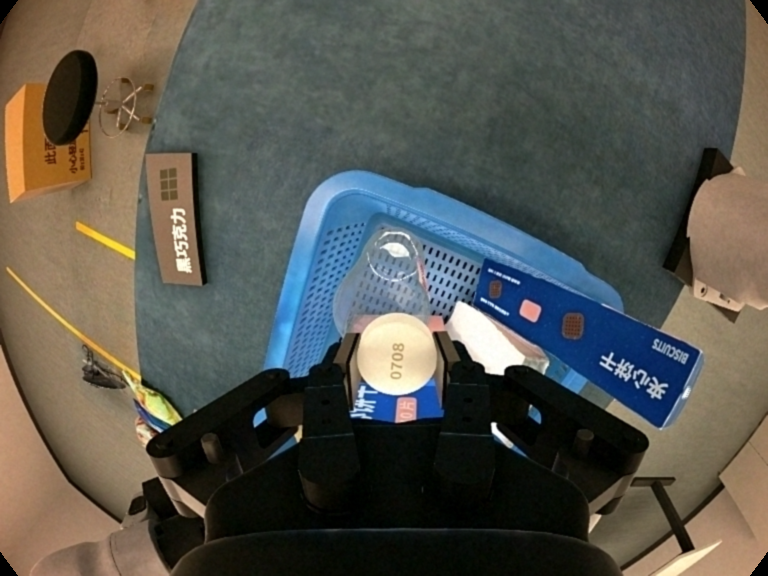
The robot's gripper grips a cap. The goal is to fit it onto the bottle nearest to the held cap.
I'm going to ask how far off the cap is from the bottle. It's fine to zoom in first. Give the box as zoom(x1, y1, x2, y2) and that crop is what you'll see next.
zoom(300, 260, 460, 420)
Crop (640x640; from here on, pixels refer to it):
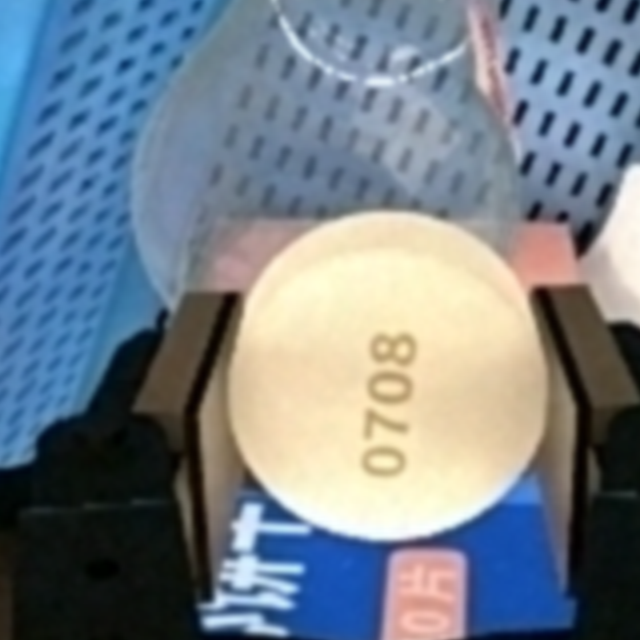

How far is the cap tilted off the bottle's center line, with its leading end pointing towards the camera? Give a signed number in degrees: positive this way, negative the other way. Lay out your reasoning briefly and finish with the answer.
If it were straight, the cap would be seen about 31° from end-on
It's seen about 24° from end-on
Its tail end leans 31 - 24 = 7° nearer to the camera, so its leading end points further from the camera
=> -7

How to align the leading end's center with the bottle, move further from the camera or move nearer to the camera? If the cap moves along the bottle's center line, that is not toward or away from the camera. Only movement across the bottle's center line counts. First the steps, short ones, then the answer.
Leading end at (387, 347), bottle at (296, 322)
Gap along the axis ≈ 5.2 mm
Pushed straight on, it lands at (390, 326)
Its miss has a component of 13.5 px nearer to the camera
Scale that way ≈ 6.83 px/mm
Offset = 13.5 / 6.83 = 2.0 mm
=> Further

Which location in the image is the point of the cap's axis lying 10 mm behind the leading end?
(388, 382)

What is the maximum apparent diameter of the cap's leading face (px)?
293

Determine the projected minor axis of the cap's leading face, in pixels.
266

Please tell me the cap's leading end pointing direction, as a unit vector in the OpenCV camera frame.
[0.03, -0.23, 0.97]

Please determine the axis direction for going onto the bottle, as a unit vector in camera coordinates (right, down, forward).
[0.10, -0.35, 0.93]

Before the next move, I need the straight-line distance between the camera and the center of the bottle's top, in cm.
16.3 cm
